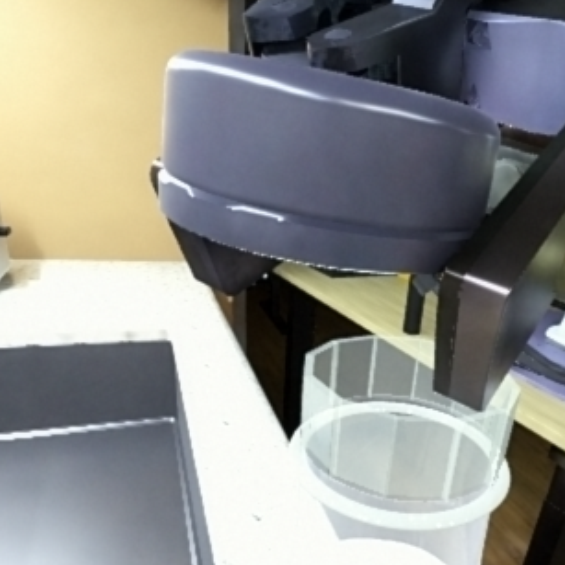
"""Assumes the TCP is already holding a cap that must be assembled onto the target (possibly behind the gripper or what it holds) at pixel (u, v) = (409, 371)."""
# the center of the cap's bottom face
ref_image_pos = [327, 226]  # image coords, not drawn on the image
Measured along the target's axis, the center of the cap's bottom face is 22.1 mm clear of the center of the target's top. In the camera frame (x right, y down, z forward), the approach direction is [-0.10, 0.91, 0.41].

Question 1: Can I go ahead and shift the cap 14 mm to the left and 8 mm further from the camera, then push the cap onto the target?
No. That move goes the wrong way. Swing the cap's top 4.6 deg to the left and 3.5 deg further from the camera, pivoting on its leading end. Move the cap 14 mm to the right and 8 mm further from the camera. Then push it straight on.
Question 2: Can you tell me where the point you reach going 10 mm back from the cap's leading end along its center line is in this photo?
[338, 142]
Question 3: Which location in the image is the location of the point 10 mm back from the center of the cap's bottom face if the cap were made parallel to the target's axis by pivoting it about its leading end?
[332, 141]
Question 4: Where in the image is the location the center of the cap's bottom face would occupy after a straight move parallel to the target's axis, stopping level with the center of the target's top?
[317, 380]
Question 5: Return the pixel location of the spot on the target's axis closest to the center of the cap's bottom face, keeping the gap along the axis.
[429, 230]
